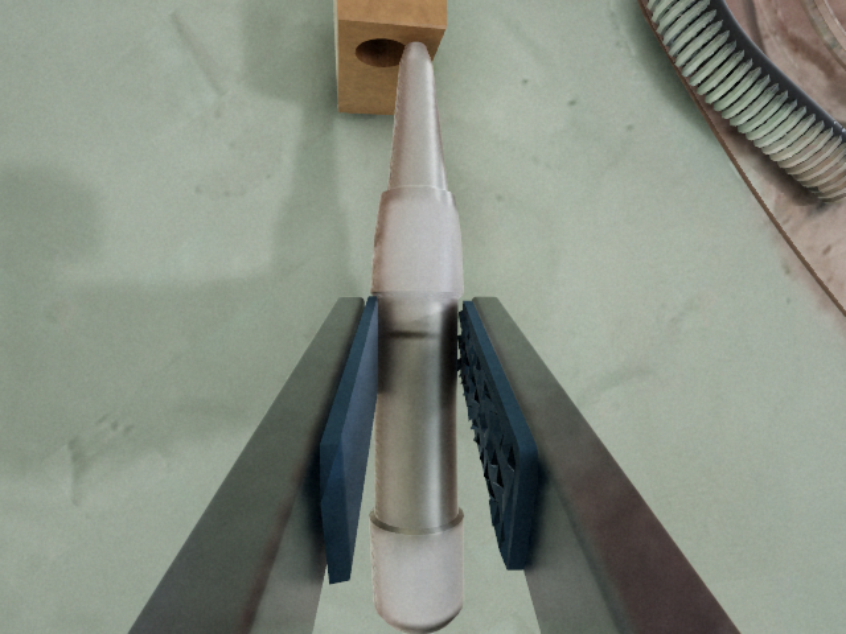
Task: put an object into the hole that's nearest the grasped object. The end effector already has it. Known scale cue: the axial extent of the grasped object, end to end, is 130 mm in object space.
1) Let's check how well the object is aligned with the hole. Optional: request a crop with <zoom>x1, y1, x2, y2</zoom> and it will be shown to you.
<zoom>300, 0, 610, 310</zoom>
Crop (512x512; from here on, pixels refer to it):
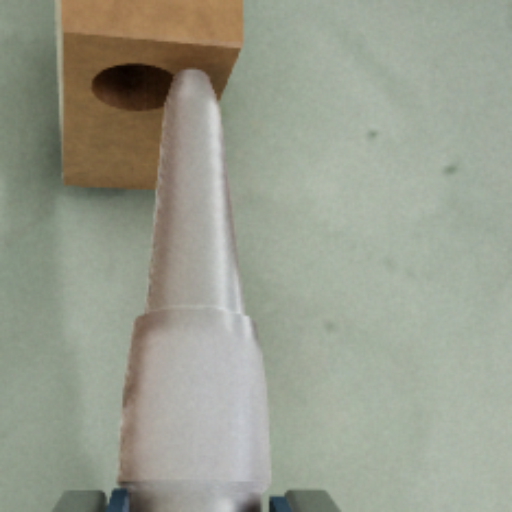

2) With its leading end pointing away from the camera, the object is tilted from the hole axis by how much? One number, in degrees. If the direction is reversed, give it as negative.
6

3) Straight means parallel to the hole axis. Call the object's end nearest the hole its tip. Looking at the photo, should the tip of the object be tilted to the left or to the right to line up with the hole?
To the left.

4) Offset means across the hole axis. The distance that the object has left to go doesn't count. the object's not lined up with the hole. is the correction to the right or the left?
to the left

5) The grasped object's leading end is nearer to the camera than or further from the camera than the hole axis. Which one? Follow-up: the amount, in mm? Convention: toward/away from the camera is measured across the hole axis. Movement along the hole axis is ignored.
4.9 mm nearer

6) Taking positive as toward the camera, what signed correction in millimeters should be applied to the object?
-4.9 mm

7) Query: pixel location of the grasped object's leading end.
(191, 80)

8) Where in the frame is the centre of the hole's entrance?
(136, 88)

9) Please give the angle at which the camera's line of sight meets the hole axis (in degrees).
62

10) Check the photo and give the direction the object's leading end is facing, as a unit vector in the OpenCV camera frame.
[-0.01, -1.00, 0.02]

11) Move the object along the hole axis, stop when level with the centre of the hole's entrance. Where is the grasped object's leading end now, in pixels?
(191, 69)
